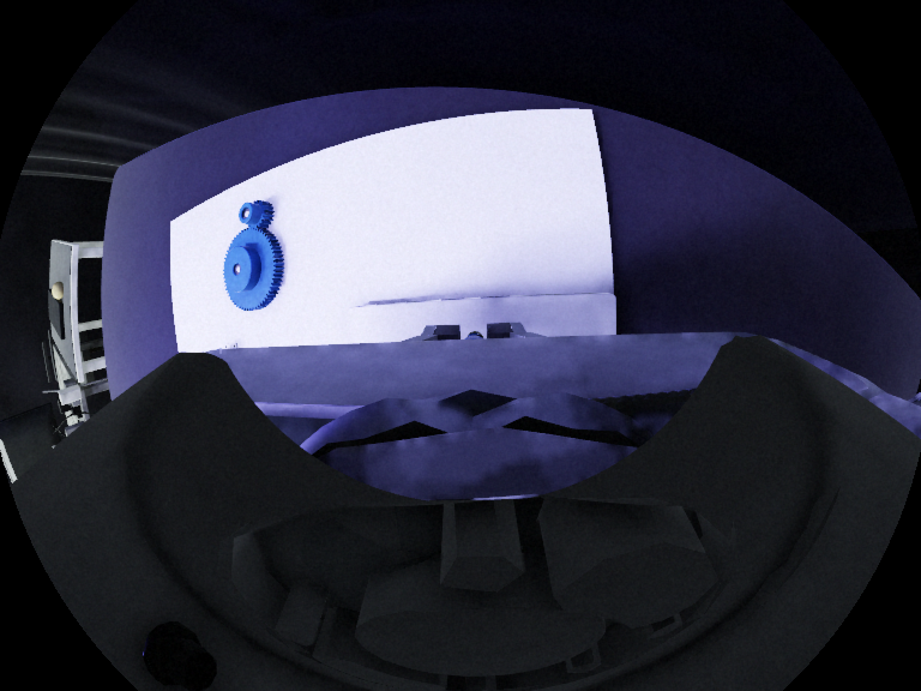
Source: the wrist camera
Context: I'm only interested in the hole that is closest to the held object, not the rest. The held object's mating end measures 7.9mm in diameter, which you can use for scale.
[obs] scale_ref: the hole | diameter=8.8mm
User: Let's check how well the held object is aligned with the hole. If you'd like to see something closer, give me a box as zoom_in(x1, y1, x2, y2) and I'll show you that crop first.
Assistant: zoom_in(410, 260, 530, 380)
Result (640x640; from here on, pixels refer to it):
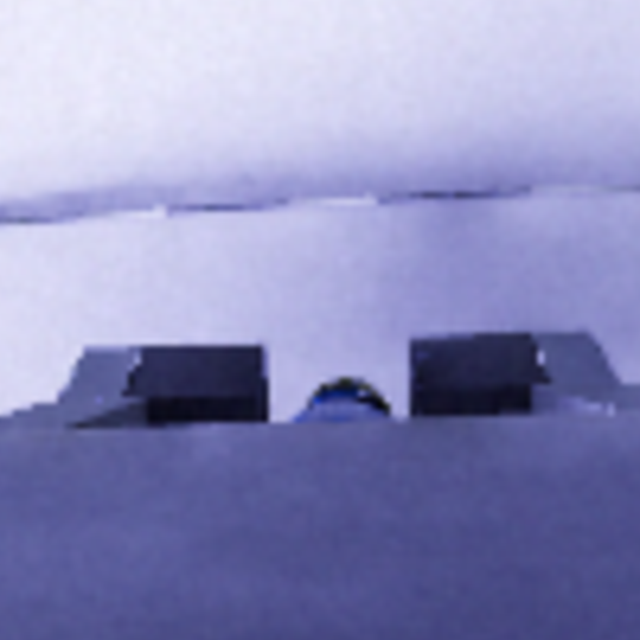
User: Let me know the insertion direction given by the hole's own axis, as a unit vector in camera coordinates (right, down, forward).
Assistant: [0.20, -0.18, 0.96]
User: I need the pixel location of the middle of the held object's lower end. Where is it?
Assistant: [346, 427]
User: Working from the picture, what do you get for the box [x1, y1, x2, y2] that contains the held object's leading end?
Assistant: [302, 384, 389, 470]
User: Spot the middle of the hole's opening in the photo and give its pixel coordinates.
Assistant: [348, 423]
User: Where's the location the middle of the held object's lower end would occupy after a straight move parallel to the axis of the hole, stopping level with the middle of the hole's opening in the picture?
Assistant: [364, 407]
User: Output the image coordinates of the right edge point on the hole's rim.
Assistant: [393, 425]
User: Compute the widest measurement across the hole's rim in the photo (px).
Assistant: 91 px
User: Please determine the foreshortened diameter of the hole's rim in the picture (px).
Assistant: 87 px
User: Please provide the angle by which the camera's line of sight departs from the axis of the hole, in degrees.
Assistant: 13°
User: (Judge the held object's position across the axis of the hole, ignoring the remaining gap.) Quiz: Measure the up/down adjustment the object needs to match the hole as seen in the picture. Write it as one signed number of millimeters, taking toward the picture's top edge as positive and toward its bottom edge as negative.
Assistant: -1.6 mm
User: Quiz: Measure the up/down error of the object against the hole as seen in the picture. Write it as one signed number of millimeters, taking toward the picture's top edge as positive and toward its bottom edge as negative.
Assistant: +1.6 mm
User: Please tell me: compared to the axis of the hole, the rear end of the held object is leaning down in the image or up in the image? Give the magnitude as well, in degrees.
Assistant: Can't tell exactly from this view: somewhere between 20° up and 64° down. A closer look or another angle would help.
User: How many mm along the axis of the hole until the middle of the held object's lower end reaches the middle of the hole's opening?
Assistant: Unclear when looking along the axis: probably 6 to 24 mm. A side view would settle it.
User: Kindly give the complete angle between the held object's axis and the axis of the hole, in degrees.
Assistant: 8°
